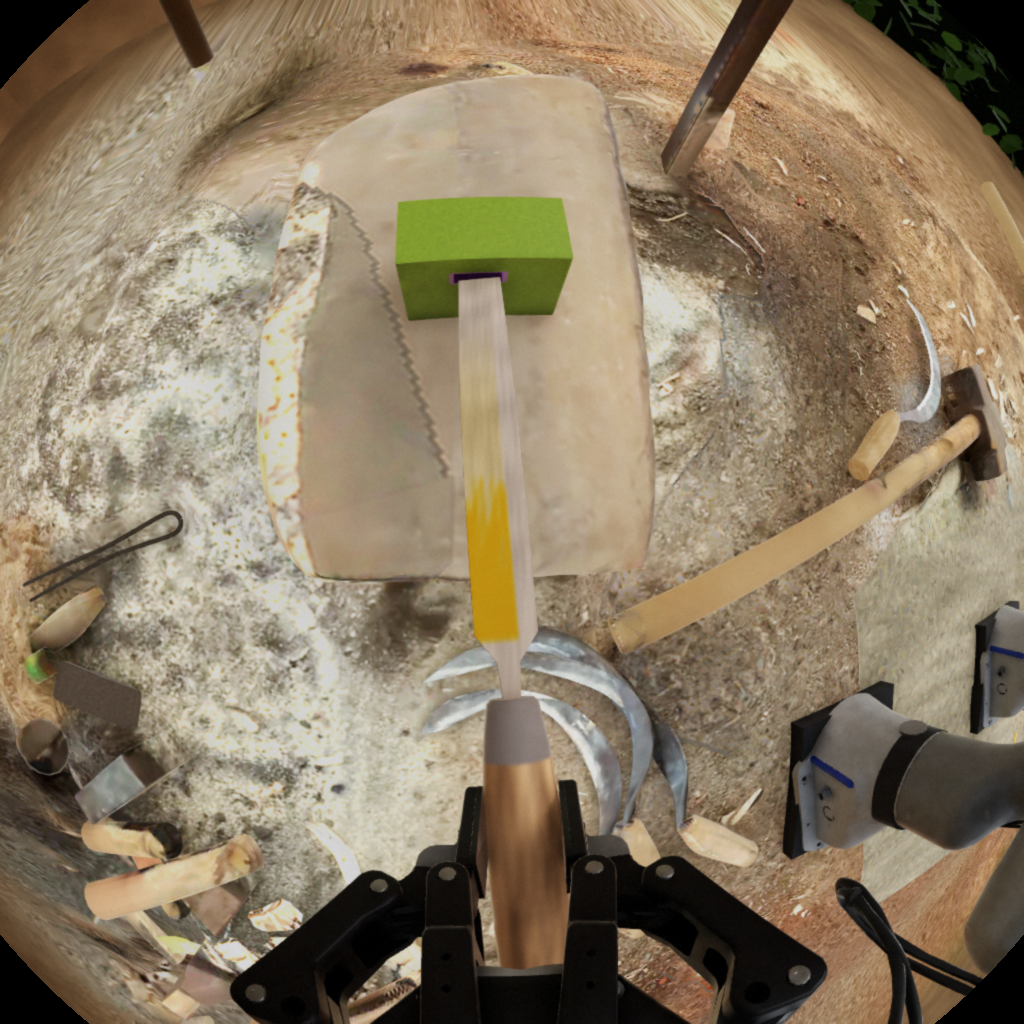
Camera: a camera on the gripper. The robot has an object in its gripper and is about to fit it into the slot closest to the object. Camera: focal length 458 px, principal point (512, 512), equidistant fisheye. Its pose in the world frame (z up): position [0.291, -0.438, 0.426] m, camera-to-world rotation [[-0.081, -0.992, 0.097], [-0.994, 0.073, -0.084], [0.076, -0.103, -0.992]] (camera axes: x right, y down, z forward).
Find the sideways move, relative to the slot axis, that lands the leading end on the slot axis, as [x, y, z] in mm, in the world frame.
[0.0, 0.2, -4.1]
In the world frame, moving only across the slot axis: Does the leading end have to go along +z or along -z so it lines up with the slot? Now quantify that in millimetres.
-z, 4.1 mm
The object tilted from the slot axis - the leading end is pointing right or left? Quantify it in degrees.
0°
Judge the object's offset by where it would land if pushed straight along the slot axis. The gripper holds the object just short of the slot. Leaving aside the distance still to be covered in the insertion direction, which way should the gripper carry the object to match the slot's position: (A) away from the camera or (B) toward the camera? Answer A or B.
A
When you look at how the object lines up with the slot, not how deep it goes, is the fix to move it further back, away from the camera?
Yes
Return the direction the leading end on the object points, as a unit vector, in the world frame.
[0.97, -0.01, -0.24]
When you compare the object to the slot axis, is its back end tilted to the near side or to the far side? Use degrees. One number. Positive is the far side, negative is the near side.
-14
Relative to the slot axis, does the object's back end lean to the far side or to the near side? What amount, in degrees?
Near side, 14°
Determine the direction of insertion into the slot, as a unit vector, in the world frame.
[1.00, 0.00, 0.00]
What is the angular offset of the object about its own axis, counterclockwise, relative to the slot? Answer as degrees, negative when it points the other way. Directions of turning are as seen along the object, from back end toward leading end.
5
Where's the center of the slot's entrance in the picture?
(478, 277)
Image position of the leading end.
(479, 281)
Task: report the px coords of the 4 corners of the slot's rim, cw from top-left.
(453, 274), (503, 272), (502, 281), (453, 283)
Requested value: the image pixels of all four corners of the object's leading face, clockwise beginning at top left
(458, 280), (500, 276), (500, 283), (459, 287)
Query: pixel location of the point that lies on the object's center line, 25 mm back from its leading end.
(481, 316)
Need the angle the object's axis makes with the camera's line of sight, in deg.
42°
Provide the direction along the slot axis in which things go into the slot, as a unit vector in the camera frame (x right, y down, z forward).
[-0.08, -0.99, 0.10]
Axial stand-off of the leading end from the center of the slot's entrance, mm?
5.5 mm
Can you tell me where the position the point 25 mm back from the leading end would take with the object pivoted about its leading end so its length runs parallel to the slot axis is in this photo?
(482, 323)
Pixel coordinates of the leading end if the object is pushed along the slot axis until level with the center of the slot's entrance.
(478, 273)
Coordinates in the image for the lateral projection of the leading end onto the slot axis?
(478, 286)
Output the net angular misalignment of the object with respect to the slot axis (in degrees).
14°
